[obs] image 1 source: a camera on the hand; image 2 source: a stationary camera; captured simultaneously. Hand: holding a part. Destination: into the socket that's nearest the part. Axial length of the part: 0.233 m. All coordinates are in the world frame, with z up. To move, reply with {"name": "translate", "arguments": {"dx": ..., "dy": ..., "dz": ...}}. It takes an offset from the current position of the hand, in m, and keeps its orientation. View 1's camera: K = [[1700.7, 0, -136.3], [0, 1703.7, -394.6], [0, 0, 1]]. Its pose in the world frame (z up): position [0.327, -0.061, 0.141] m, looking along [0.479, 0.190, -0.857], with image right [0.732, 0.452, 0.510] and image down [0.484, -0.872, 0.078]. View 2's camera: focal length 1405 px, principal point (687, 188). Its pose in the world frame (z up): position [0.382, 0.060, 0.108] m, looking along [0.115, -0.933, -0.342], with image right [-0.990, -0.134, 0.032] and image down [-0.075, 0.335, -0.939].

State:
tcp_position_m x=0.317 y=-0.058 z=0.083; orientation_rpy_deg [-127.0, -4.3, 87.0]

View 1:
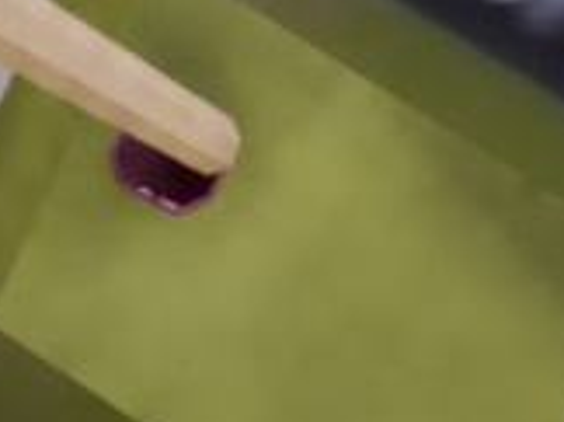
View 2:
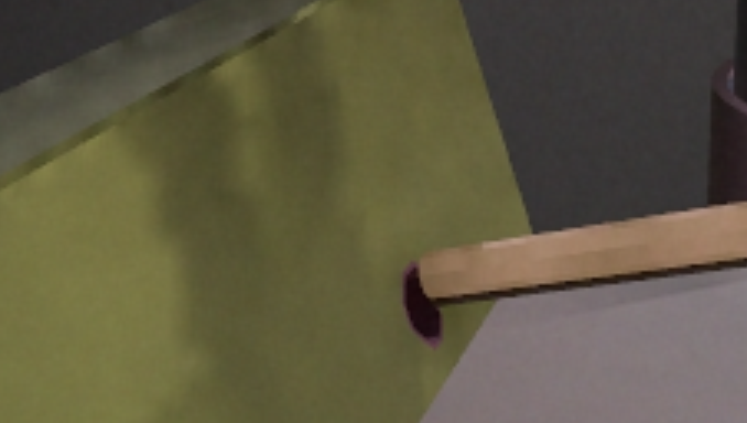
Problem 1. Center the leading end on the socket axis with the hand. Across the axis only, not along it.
{"name": "translate", "arguments": {"dx": -0.001, "dy": -0.002, "dz": -0.003}}
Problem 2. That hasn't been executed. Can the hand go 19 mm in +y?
{"name": "translate", "arguments": {"dx": 0.000, "dy": 0.019, "dz": 0.000}}
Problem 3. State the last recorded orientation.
[-127.0, -4.3, 87.0]
